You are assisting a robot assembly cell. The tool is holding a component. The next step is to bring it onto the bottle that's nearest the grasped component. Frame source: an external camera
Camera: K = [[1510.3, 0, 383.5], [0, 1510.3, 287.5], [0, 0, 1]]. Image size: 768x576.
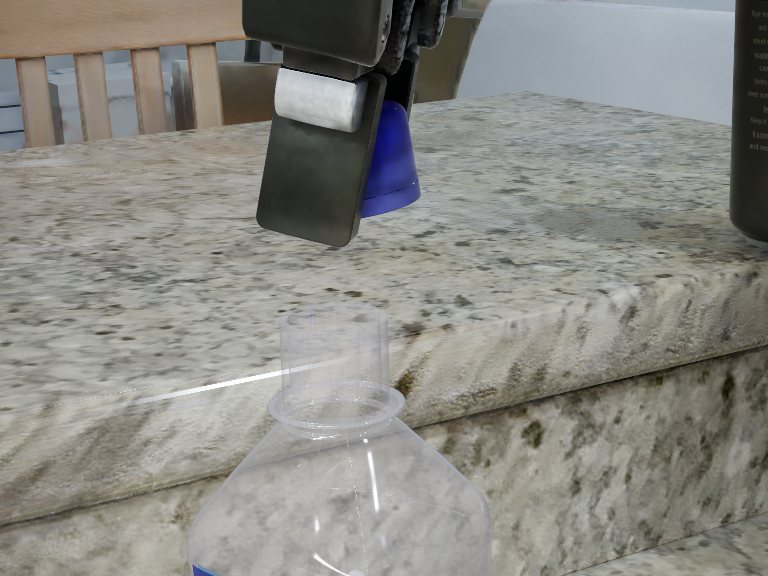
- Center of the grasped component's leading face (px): [353, 206]
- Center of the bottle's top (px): [333, 318]
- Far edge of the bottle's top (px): [333, 303]
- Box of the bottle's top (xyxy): [279, 303, 387, 333]
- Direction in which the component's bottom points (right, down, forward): [0.16, 0.96, 0.24]
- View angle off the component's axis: 79°
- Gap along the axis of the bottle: 26.2 mm
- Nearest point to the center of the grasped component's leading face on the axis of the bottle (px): [329, 207]
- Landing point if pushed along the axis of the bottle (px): [357, 317]
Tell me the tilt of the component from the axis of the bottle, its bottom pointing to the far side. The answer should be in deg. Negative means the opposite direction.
-1
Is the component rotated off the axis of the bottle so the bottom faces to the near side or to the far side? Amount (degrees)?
Near side, 1°
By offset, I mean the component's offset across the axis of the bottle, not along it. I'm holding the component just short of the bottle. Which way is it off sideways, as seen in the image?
Right.
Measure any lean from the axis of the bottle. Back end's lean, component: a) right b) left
b
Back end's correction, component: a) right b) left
a
